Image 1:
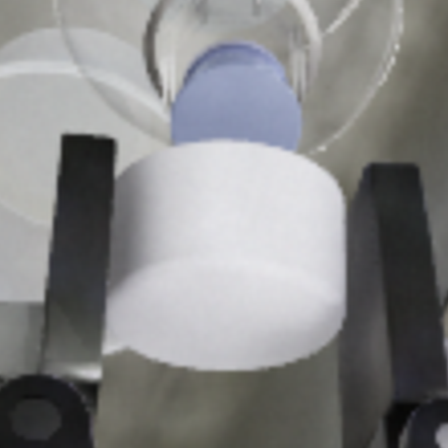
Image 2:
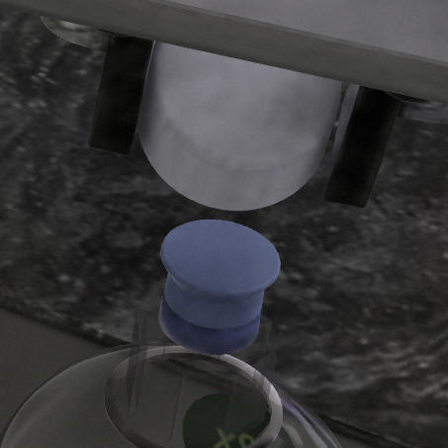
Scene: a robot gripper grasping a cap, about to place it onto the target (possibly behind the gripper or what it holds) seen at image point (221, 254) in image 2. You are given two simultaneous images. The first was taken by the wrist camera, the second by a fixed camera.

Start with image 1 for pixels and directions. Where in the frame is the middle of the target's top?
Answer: (235, 125)
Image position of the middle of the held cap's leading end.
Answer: (225, 206)
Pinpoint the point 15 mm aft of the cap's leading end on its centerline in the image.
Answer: (222, 306)
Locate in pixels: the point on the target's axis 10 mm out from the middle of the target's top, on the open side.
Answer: (237, 153)
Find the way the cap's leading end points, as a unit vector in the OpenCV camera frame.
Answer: [0.05, -0.83, 0.55]
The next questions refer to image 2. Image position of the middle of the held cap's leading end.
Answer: (233, 122)
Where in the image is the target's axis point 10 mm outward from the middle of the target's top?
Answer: (229, 207)
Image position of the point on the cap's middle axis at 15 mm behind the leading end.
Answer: (243, 84)
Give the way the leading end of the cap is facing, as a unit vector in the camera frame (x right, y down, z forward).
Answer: [-0.14, 0.35, 0.93]
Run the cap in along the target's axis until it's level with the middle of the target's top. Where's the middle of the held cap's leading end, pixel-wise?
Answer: (209, 252)
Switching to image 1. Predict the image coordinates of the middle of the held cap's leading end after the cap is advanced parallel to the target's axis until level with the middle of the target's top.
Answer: (222, 124)
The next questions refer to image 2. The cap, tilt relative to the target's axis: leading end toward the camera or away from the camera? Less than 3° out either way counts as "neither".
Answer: Away
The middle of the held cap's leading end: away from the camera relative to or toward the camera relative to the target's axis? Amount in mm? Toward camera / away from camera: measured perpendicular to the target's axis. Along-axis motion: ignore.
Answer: 0.0 mm
